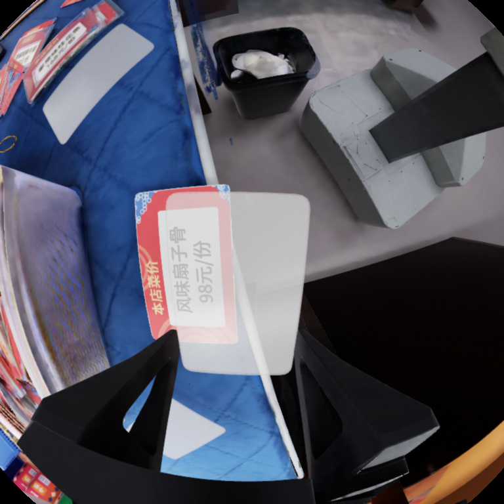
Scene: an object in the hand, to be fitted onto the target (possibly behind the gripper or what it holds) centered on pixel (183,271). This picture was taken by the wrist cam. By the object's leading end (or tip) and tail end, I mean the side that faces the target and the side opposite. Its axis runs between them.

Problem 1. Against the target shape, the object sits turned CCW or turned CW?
CW
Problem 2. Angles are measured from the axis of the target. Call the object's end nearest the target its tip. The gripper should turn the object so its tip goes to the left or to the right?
So the tip goes to the right.
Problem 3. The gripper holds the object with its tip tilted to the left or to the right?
The tip is tilted to the left.
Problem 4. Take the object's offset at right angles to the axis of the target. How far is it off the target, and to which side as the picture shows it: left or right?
29.9 mm to the right
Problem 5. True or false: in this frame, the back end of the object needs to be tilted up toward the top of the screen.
True
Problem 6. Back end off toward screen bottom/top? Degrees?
Toward screen bottom, 6°
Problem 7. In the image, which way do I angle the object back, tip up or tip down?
Tip down
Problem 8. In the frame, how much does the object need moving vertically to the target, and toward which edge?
8.2 mm, toward the top edge
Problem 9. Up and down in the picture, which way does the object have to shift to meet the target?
Up
